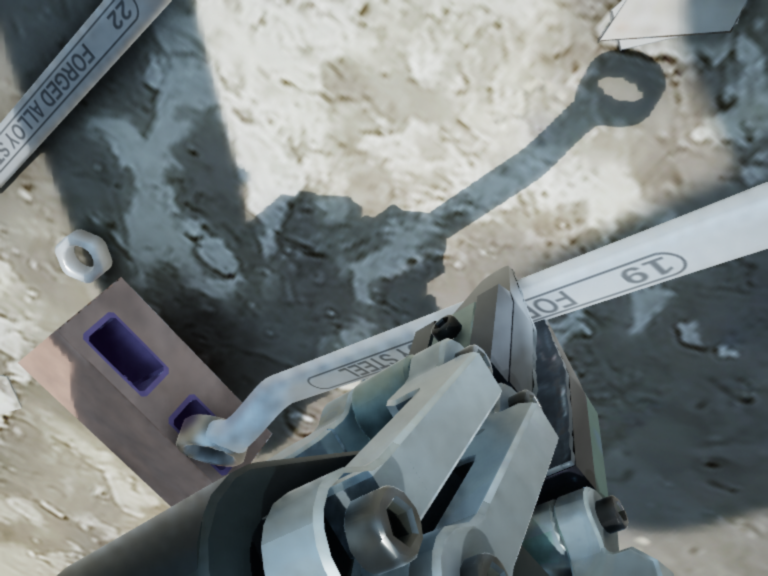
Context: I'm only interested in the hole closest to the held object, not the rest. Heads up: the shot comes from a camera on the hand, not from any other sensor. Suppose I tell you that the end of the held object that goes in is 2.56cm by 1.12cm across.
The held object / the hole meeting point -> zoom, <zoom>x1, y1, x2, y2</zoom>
<zoom>100, 336, 340, 576</zoom>
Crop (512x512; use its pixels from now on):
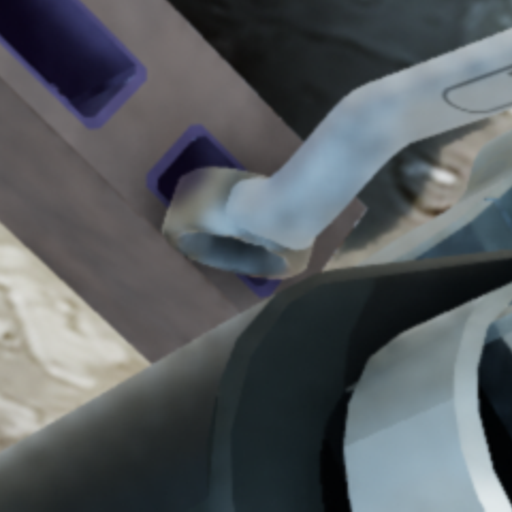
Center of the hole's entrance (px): (230, 210)
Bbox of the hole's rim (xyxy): [152, 130, 303, 291]
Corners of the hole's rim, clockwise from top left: (201, 130), (303, 234), (260, 291), (152, 185)
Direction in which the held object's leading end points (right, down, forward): [-0.66, 0.31, 0.68]
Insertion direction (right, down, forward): [-0.66, 0.31, 0.68]
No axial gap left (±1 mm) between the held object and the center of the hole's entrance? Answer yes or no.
Yes
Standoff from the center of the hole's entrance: 1 mm
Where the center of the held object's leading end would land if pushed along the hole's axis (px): (206, 234)
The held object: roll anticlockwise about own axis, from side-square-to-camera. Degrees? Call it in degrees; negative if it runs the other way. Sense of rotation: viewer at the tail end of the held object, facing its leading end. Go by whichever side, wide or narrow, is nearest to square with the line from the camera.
-36
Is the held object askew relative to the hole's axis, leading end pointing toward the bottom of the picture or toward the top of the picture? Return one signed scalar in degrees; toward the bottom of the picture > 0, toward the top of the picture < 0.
0
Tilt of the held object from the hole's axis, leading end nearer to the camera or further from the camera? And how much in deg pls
0 deg
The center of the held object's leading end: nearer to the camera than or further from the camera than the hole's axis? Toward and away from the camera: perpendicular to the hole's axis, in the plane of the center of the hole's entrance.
Nearer
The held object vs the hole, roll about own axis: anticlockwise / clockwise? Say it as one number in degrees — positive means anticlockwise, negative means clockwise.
22
